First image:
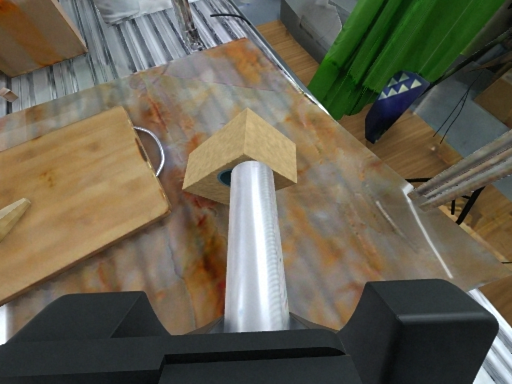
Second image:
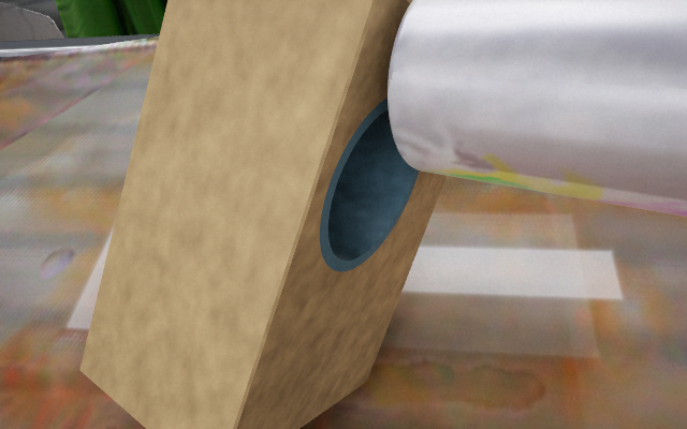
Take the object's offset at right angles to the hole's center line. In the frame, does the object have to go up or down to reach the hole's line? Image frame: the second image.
It has to go down in the frame.

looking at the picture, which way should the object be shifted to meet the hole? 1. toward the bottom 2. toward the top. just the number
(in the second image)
1

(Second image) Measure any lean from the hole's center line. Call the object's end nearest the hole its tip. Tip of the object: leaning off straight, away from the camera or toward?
Away

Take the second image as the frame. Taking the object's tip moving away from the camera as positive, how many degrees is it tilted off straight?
6°

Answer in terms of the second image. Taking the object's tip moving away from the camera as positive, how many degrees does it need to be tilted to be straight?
-6°

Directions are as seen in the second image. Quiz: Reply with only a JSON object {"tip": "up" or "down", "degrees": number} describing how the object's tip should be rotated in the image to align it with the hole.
{"tip": "up", "degrees": 11}

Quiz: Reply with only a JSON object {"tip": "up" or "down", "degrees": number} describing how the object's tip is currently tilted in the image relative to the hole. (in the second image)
{"tip": "down", "degrees": 11}

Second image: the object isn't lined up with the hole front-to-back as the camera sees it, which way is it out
forward, toward the camera
